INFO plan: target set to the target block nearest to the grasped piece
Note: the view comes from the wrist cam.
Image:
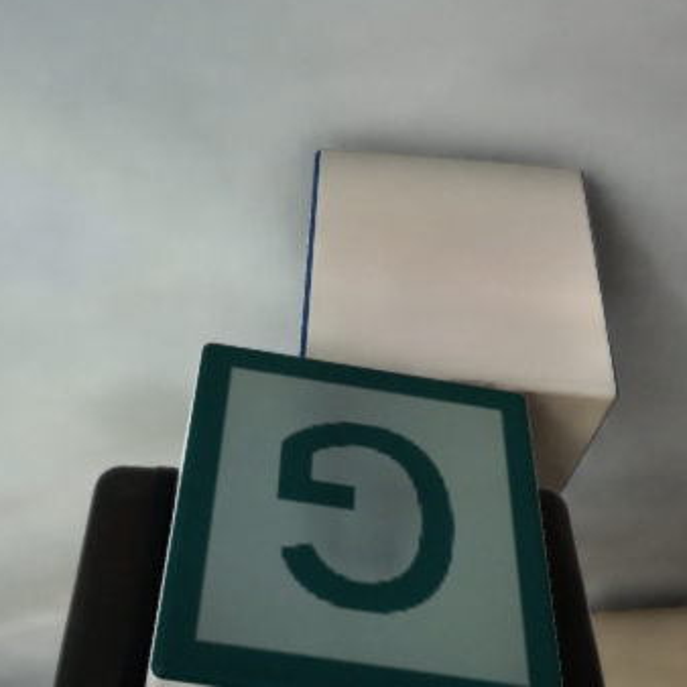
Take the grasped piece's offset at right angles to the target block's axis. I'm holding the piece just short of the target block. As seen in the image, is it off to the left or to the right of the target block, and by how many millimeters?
To the left, 10.3 mm
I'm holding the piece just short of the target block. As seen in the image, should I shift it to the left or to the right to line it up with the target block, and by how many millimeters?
To the right, 10.3 mm
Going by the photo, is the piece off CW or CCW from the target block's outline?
It's off 7° CW.
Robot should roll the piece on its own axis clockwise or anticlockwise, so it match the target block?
anticlockwise
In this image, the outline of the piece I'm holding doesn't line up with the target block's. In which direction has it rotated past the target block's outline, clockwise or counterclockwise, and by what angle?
Clockwise, 7°.
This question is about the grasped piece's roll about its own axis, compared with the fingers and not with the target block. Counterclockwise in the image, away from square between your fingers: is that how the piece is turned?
No
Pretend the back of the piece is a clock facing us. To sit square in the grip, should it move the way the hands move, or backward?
It should move backward, 8°.
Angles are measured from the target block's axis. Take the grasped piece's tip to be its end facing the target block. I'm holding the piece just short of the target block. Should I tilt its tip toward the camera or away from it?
Toward the camera.
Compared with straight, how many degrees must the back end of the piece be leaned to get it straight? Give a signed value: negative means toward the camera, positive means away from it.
+5°
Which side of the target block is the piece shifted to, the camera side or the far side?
The camera side, 4.2 mm.
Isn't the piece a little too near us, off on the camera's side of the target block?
Yes
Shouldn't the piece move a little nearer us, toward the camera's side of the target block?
No
